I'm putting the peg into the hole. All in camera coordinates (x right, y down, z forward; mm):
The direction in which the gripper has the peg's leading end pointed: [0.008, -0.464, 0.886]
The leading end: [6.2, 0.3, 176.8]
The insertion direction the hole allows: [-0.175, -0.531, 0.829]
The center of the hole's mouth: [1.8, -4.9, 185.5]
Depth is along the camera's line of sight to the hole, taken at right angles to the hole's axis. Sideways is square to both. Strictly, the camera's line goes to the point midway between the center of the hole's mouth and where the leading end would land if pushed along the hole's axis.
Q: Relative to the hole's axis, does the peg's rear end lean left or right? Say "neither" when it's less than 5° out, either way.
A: Left
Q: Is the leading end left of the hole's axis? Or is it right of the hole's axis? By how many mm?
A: 2.5 mm right
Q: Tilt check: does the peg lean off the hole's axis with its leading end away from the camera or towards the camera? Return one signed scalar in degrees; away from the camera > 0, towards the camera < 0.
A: +8
